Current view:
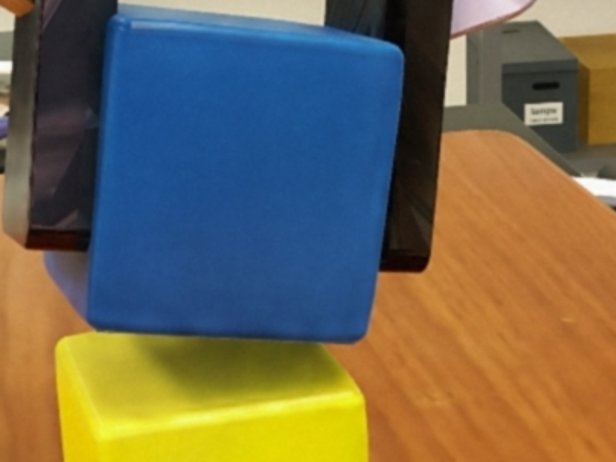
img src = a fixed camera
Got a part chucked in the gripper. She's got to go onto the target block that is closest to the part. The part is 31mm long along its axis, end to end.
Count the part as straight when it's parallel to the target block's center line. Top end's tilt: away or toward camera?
away
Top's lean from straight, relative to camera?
8° away from the camera.
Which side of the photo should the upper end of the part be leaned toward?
The left.
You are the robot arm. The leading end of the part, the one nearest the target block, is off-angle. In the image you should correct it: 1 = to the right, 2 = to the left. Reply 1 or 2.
1
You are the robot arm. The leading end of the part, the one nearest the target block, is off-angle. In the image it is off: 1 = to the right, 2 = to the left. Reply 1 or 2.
2
